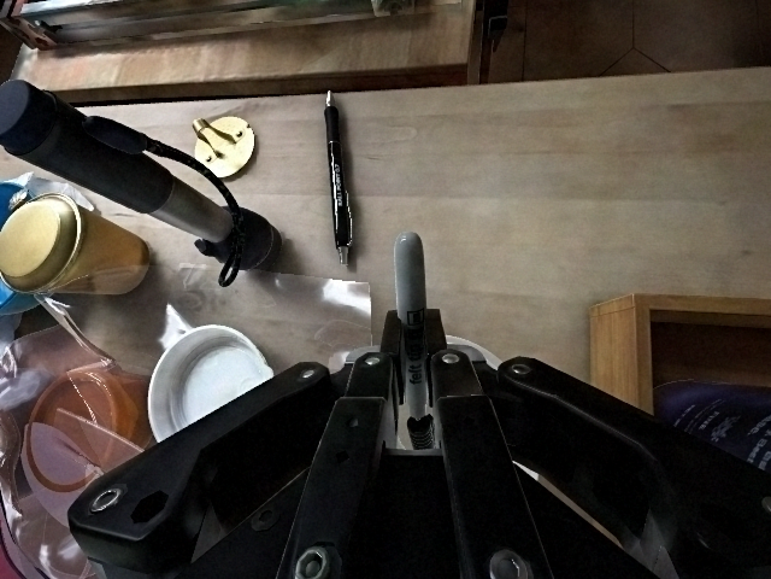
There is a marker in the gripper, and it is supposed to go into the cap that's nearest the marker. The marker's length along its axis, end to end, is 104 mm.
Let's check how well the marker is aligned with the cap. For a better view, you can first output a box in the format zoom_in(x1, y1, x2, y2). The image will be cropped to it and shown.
zoom_in(370, 340, 500, 470)
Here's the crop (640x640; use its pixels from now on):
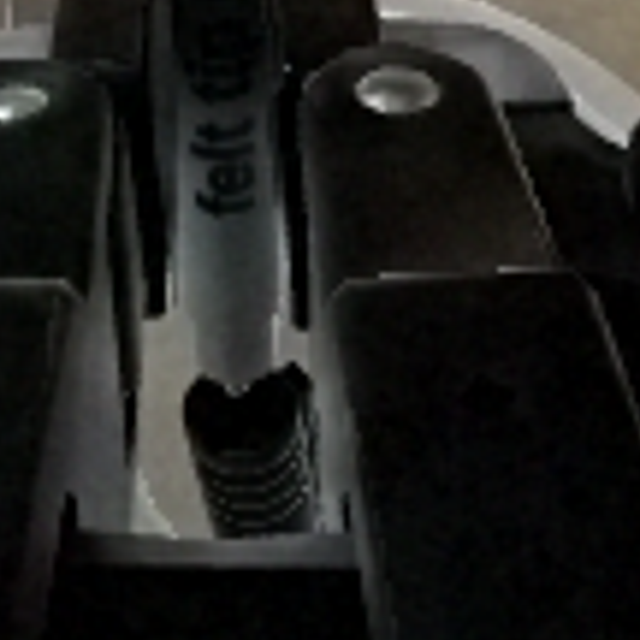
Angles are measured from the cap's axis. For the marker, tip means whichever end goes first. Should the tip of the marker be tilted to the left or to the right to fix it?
The tip should be tilted to the right.
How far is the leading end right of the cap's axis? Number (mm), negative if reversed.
0
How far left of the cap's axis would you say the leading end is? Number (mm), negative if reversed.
0
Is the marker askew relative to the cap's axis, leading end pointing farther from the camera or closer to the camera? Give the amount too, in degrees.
Farther, 2°
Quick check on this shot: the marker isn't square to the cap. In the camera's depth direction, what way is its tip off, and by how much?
Away from the camera, 2°
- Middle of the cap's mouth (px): x=239, y=405
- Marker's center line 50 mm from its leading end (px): x=218, y=44
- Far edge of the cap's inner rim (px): x=229, y=362
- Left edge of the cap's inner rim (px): x=188, y=416
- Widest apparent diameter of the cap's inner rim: 102 px
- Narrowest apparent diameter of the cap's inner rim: 90 px
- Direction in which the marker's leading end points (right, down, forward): [0.09, 0.83, 0.56]
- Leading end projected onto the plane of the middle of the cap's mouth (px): x=239, y=405
